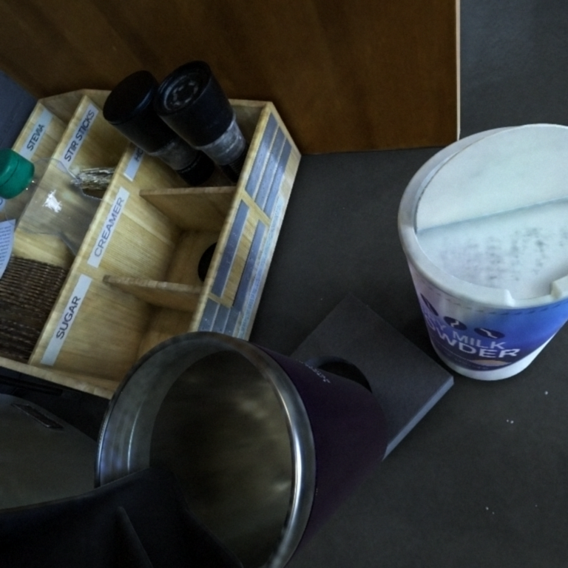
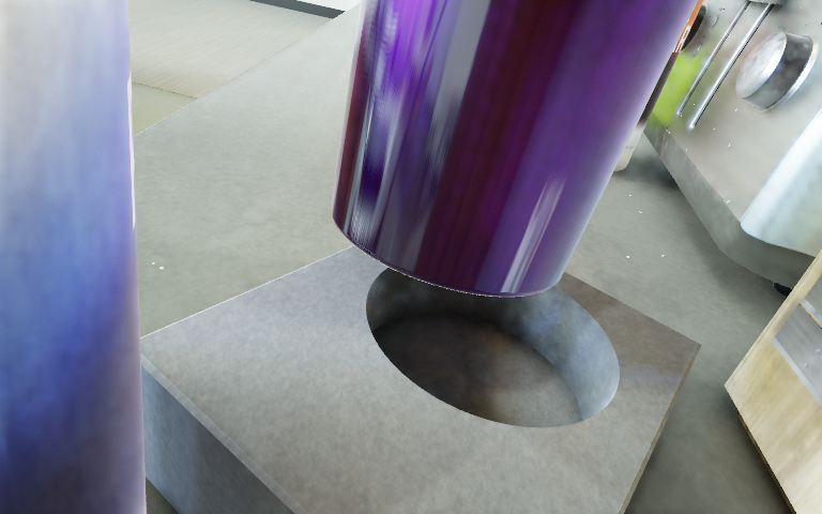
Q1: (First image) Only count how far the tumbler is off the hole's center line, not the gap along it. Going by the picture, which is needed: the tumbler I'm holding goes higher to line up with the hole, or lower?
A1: higher

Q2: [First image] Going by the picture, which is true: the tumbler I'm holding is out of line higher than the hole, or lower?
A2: lower

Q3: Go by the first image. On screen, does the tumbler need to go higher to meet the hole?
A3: Yes

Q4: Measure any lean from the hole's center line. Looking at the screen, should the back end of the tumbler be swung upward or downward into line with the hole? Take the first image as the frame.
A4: upward

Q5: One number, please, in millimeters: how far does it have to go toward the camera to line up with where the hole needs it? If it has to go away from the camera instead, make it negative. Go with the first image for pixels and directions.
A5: -18 mm

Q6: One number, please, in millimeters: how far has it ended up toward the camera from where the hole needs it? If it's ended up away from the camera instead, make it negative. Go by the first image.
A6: +18 mm
